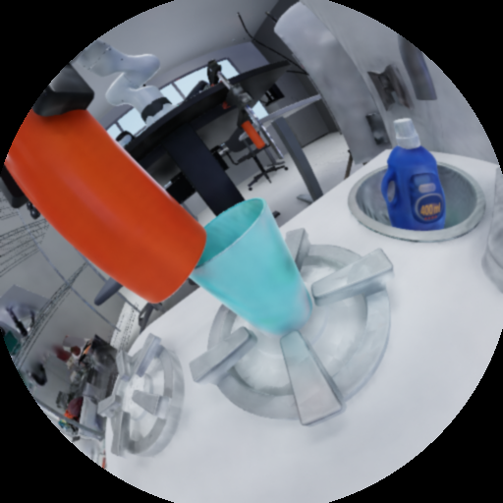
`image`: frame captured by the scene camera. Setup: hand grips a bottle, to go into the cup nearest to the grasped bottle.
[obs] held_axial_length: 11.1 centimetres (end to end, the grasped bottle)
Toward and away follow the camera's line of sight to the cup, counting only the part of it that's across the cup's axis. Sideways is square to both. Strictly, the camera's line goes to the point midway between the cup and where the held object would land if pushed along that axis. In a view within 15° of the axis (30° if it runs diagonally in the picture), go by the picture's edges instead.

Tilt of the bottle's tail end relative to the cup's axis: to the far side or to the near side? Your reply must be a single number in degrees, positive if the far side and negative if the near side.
-6

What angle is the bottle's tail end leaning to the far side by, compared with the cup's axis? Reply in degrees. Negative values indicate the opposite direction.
-6
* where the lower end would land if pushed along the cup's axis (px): (182, 270)
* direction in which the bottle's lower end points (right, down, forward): [0.55, 0.60, 0.58]
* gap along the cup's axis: 4.0 mm

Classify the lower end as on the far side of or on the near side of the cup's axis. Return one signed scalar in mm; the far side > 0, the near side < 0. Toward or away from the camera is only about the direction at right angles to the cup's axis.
-8.5

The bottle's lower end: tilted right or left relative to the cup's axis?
right
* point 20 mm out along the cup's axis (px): (190, 194)

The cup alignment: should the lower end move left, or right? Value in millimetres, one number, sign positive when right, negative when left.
22.9

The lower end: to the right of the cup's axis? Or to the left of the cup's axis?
left
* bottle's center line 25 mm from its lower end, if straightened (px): (131, 215)
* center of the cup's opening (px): (218, 229)
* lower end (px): (175, 264)
